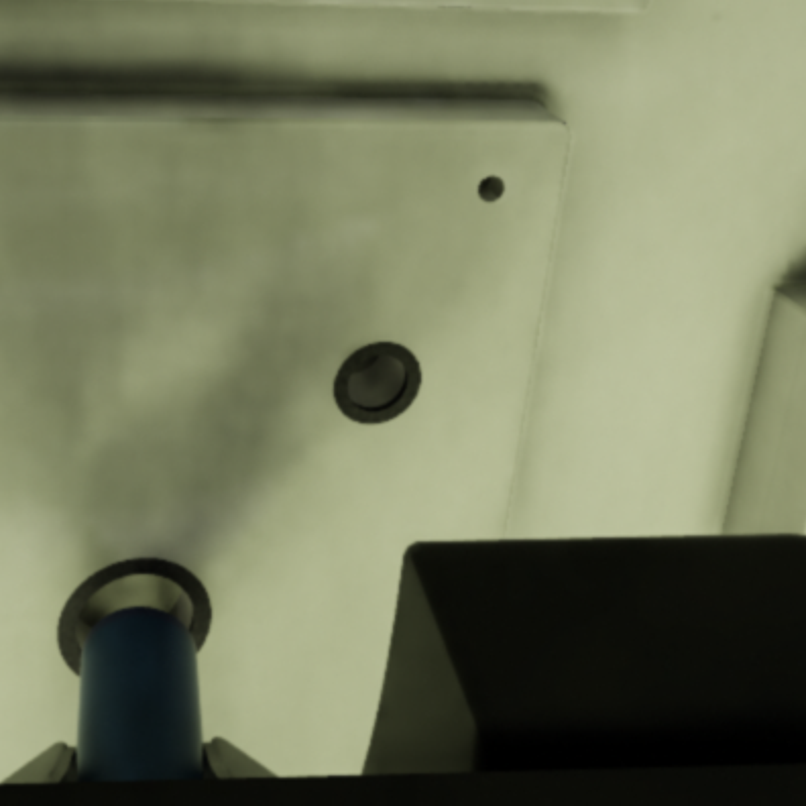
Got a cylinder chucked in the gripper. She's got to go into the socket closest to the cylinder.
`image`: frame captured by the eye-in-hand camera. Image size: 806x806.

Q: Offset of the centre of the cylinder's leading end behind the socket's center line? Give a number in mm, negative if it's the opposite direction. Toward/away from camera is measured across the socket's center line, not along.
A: 0.3
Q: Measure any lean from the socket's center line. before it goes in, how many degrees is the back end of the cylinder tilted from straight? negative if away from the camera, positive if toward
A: +4.7°
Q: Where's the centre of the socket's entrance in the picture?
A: [135, 625]
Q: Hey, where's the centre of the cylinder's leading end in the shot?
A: [139, 654]
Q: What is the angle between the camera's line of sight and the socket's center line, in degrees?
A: 42.6
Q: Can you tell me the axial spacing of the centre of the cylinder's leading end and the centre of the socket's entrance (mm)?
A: 5.0
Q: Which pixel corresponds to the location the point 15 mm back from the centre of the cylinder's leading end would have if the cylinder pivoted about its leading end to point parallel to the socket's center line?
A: [158, 744]
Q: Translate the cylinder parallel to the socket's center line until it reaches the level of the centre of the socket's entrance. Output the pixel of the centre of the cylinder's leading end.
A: [133, 627]
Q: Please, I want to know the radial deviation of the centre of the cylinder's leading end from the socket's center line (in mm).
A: 0.5
